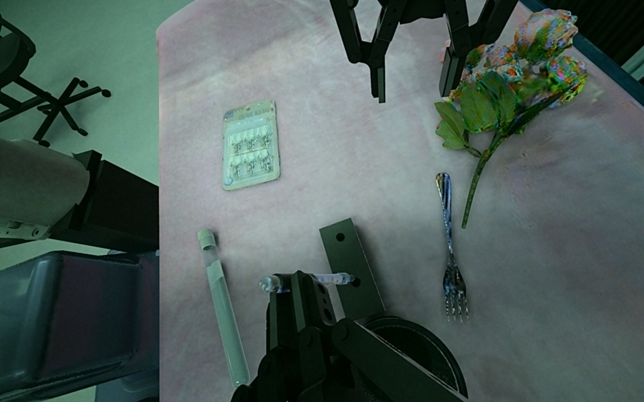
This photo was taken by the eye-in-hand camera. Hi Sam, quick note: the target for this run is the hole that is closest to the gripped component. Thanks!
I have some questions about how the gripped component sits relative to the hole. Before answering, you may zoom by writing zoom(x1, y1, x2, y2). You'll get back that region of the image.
zoom(300, 230, 400, 330)
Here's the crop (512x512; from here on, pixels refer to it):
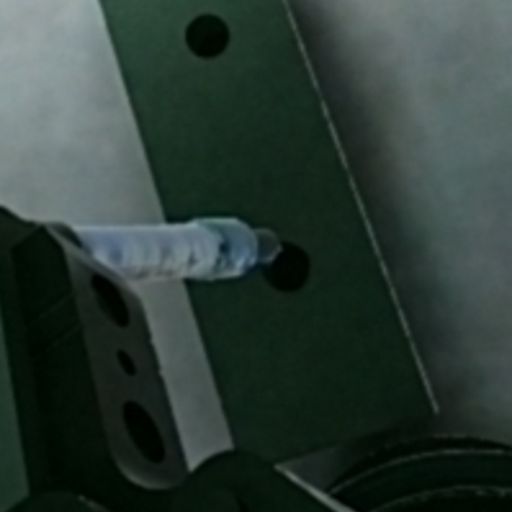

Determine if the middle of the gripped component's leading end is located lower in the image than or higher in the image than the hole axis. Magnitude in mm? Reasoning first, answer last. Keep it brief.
Leading end at (267, 244), hole at (285, 266)
Gap along the axis ≈ 29.8 mm
Pushed straight in, it lands at (283, 255)
Its miss has a component of 11.5 px up in the image
Scale that way ≈ 4.71 px/mm
Offset = 11.5 / 4.71 = 2.4 mm
Final answer: Higher, 2.4 mm

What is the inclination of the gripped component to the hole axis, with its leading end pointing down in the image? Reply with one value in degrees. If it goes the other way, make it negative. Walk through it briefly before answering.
Leading end at (267, 244)
50 mm back along its center line: (168, 251)
If it were straight, that would be at (231, 222)
The difference has a component of 27.8 px down in the image
At about 6.27 px/mm, that's 27.8 / 6.27 = 4.4 mm
Its tail end leans asin(4.4 / 50) = 5° that way, so its leading end points up in the image
Final answer: -5

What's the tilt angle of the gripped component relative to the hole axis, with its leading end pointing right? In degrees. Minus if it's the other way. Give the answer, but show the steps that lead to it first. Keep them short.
Leading end at (267, 244)
50 mm back along its center line: (168, 251)
If it were straight, that would be at (231, 222)
The difference has a component of 64.6 px left
At about 5.93 px/mm, that's 64.6 / 5.93 = 10.9 mm
Its tail end leans asin(10.9 / 50) = 13° that way, so its leading end points right
Final answer: 13
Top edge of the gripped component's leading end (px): (266, 229)
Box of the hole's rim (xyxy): [260, 241, 309, 292]
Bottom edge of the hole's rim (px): (286, 292)
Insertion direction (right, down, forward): [0.23, 0.36, 0.90]
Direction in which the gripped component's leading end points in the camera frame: [0.44, 0.25, 0.86]
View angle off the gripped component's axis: 19 deg
